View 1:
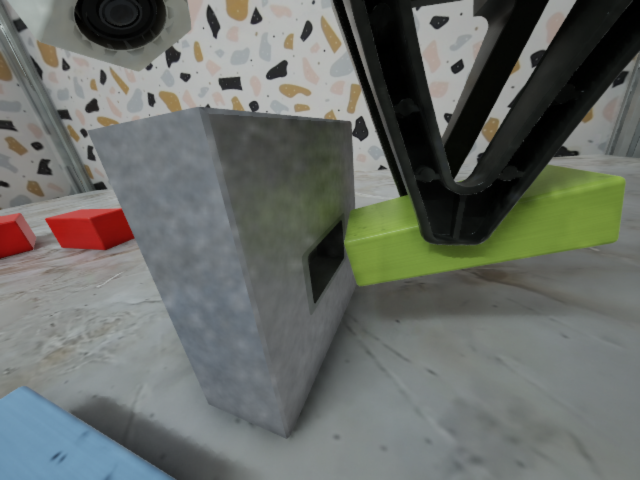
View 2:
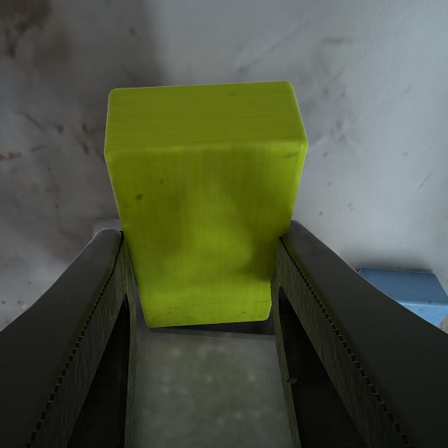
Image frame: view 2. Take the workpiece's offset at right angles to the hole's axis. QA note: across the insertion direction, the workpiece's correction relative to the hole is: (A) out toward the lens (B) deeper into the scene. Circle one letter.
B
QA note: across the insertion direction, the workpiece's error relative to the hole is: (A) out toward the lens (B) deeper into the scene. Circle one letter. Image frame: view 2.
A
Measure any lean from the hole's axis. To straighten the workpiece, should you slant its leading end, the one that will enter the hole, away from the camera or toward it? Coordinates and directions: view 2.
toward
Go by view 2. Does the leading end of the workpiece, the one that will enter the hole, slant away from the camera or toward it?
away
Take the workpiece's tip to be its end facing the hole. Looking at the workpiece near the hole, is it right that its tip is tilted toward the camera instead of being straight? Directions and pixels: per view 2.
No
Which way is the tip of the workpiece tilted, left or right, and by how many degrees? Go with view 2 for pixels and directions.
Right, 8 degrees
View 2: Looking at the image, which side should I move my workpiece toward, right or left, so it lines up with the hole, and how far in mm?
Right, 3.9 mm
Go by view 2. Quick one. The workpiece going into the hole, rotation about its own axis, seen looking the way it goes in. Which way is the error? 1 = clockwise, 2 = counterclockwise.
2
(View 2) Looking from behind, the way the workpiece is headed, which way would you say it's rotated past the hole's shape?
Counterclockwise.
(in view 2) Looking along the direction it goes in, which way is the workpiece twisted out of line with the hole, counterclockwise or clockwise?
It's twisted 2° counterclockwise out of line.
